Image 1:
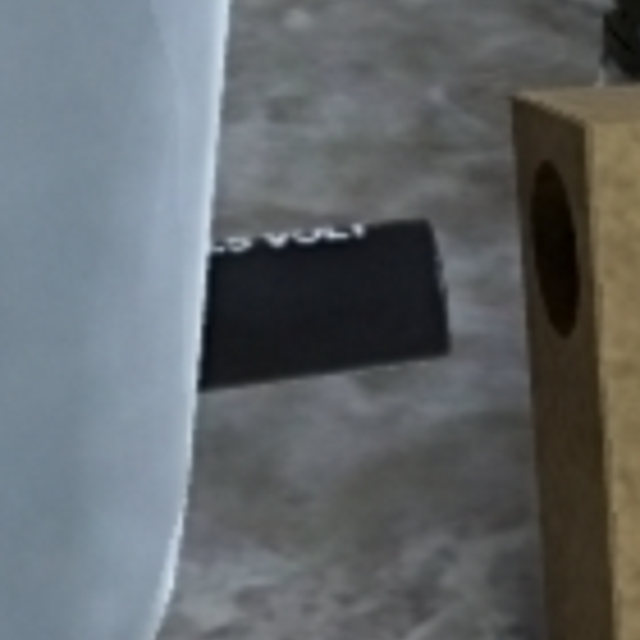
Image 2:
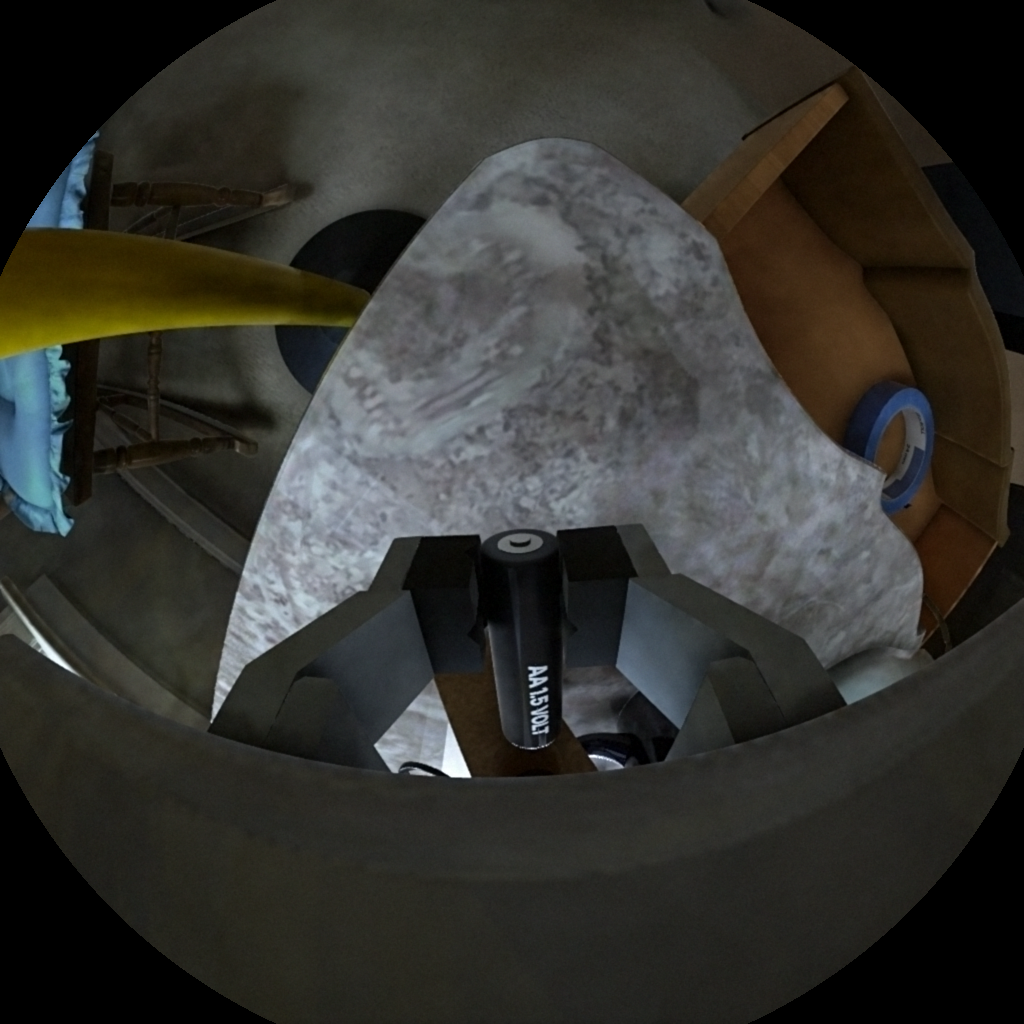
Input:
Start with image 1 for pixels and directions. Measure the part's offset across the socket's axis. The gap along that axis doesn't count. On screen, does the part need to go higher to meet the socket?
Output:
Yes
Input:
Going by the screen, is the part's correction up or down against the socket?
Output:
The correction is up on the screen.
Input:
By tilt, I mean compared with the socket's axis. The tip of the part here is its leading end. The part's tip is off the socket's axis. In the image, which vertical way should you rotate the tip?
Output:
Down
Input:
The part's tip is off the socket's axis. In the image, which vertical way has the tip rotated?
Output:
Up
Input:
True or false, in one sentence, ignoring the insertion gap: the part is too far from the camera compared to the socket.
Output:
True, it is too far from the camera.
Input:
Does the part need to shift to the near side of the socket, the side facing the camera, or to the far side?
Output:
near
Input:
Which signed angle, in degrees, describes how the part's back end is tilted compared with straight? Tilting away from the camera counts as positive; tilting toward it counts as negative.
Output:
+7°
